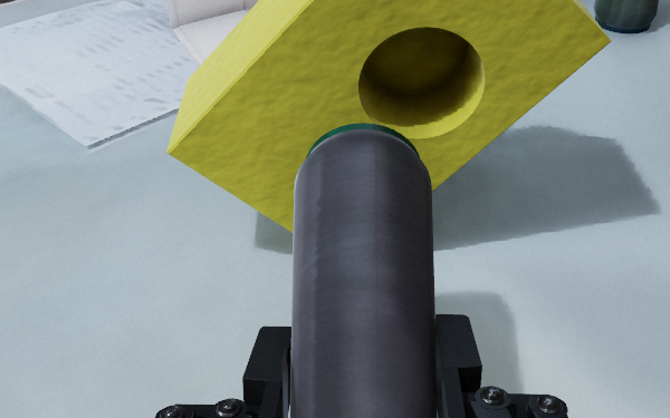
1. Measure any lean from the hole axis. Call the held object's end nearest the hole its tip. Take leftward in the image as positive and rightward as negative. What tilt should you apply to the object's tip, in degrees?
3°
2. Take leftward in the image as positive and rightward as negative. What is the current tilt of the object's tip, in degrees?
-3°
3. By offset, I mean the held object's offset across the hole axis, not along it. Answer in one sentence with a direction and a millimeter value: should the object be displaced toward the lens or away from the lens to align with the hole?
It should be displaced 5 mm toward the lens.
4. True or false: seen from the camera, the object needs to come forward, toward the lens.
True
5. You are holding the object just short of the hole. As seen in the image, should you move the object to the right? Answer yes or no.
Yes
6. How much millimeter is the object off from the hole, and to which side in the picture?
22 mm to the left
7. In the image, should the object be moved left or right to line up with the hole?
Right
